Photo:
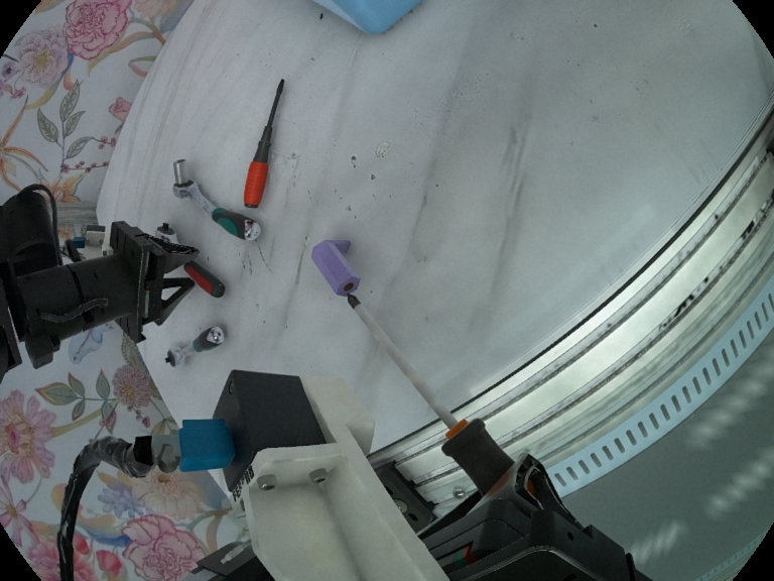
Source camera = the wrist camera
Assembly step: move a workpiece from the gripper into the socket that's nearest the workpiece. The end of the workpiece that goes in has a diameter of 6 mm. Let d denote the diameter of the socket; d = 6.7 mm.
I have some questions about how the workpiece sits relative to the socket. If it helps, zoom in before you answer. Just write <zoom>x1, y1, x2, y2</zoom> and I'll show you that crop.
<zoom>300, 230, 410, 340</zoom>
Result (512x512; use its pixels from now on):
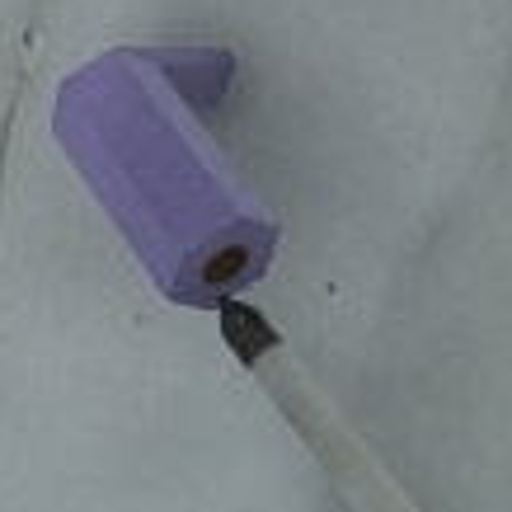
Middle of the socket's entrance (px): [225, 265]
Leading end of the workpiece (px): [220, 297]
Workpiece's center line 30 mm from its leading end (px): [348, 461]
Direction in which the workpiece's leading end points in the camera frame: [-0.59, -0.67, 0.45]
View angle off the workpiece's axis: 59°
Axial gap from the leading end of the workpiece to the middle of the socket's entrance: 2 mm
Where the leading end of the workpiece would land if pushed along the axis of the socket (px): [214, 289]
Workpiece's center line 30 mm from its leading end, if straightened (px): [341, 463]
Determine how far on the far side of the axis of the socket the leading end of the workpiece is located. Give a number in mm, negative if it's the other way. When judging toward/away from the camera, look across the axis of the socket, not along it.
+3
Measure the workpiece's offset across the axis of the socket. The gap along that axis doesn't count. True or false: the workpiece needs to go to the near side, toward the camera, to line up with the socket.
True
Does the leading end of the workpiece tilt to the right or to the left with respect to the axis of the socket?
Left
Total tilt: 2°
